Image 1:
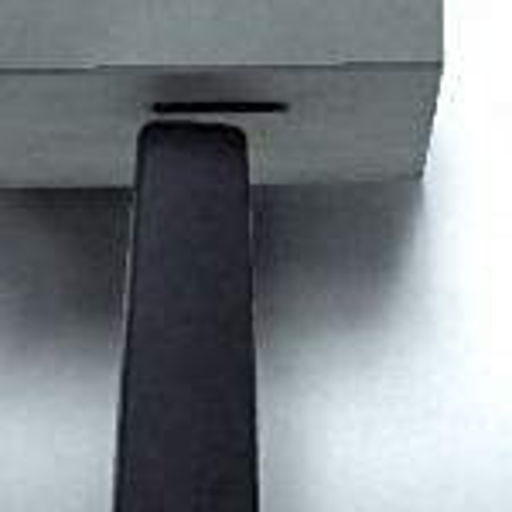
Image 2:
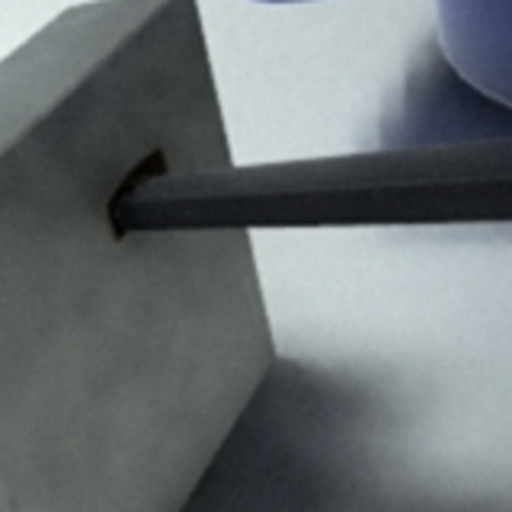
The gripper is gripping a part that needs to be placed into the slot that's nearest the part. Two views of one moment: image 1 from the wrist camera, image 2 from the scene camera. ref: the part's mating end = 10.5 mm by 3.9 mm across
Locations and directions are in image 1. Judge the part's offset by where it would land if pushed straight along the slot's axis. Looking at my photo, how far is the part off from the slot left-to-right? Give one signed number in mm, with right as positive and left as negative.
-2.2 mm
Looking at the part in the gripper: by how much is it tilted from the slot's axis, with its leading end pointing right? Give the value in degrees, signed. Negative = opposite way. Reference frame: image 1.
0.3
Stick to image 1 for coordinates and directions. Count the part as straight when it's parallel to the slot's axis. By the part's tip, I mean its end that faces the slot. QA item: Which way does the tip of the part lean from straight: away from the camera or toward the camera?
The tip leans 4.2° away from the camera.
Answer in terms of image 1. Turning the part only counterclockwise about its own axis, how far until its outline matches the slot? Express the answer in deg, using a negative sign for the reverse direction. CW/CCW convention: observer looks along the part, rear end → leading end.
16.4
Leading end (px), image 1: [193, 122]
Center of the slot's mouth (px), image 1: [218, 107]
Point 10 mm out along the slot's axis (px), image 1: [217, 218]
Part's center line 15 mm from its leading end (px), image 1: [190, 289]
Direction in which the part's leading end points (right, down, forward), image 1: [-0.02, -0.94, 0.35]
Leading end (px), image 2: [138, 201]
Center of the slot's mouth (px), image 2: [138, 191]
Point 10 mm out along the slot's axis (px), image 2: [223, 190]
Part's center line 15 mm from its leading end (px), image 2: [273, 190]
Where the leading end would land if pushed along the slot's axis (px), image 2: [127, 201]
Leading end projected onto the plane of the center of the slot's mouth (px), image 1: [193, 106]
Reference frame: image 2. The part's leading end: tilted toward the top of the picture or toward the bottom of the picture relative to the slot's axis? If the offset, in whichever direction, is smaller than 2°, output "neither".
Down
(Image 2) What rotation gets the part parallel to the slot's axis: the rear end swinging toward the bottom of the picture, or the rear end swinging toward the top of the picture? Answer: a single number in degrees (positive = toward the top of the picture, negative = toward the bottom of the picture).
-3.6
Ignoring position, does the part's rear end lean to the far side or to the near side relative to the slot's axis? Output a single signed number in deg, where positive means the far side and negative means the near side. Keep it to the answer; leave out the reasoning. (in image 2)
-2.2
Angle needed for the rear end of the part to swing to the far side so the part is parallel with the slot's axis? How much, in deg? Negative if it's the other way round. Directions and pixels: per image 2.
2.2
